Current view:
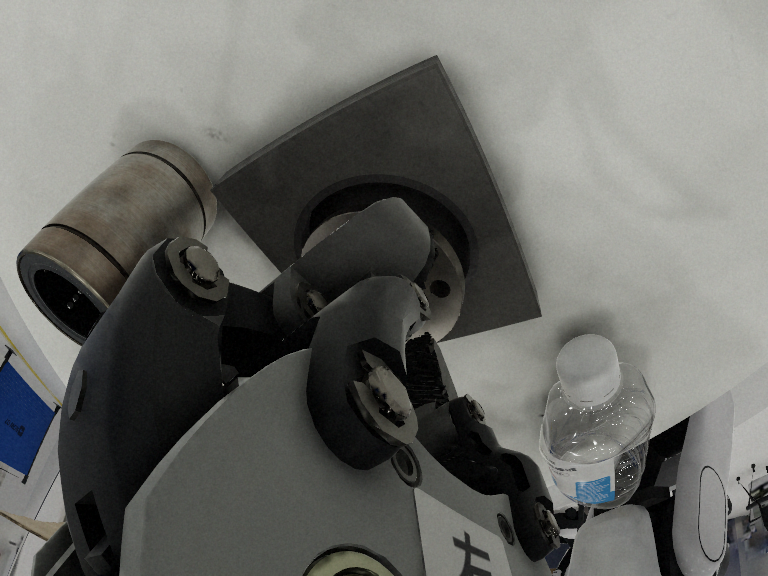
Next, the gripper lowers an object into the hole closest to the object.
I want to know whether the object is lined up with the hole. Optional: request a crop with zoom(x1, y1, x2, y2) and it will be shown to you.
zoom(240, 110, 520, 390)
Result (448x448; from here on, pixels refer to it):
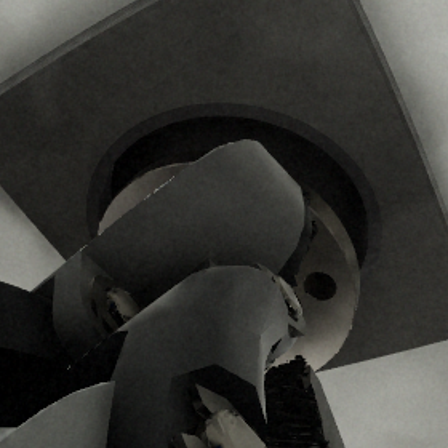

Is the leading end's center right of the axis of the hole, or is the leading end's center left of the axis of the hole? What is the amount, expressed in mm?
right, 0.7 mm

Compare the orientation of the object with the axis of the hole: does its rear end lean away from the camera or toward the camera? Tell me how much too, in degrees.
toward, 6 deg

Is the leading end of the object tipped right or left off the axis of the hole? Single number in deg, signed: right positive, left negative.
11

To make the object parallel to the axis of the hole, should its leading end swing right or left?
left

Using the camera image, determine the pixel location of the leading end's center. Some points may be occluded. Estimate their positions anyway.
(227, 272)

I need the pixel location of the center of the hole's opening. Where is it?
(230, 236)

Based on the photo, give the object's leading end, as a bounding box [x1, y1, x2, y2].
[107, 149, 359, 370]

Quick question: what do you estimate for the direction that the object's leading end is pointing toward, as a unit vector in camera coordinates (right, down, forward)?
[0.29, -0.58, 0.76]

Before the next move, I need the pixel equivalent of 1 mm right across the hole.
4.4

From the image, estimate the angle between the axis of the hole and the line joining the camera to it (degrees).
41 deg

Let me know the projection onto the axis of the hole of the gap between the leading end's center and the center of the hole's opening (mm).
10.8 mm

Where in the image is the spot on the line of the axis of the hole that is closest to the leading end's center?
(224, 269)

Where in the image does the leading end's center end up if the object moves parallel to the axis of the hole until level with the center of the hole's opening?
(233, 239)
